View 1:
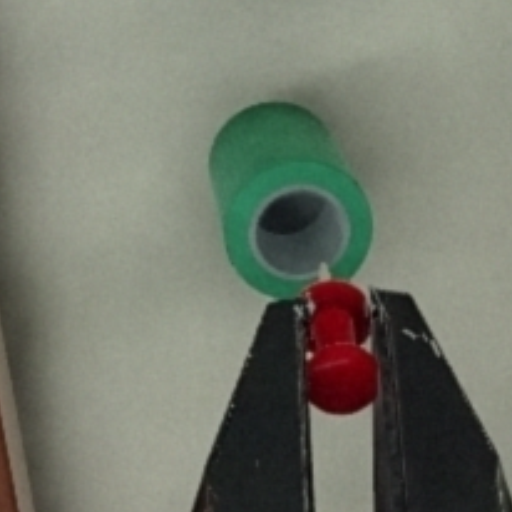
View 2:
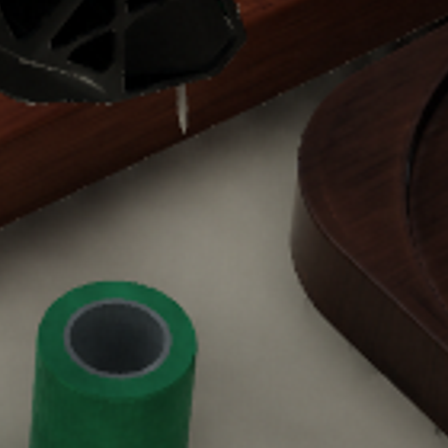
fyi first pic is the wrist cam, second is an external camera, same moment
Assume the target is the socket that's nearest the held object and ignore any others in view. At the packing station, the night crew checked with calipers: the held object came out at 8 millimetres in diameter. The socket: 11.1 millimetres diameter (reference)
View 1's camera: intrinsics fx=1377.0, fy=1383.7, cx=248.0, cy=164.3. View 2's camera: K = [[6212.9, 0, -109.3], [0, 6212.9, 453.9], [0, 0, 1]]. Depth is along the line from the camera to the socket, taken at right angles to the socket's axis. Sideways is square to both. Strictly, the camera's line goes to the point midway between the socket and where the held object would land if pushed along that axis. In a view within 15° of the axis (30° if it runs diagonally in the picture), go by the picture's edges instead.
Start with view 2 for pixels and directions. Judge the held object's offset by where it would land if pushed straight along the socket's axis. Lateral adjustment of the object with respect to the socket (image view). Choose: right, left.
Left
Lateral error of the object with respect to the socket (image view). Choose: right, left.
Right
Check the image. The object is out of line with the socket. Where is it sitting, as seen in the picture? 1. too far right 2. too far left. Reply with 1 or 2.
1
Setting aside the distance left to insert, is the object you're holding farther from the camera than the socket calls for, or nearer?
Farther
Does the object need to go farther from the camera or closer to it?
Closer to the camera, by 5.6 mm.
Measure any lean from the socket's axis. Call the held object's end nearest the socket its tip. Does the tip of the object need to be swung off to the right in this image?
No.
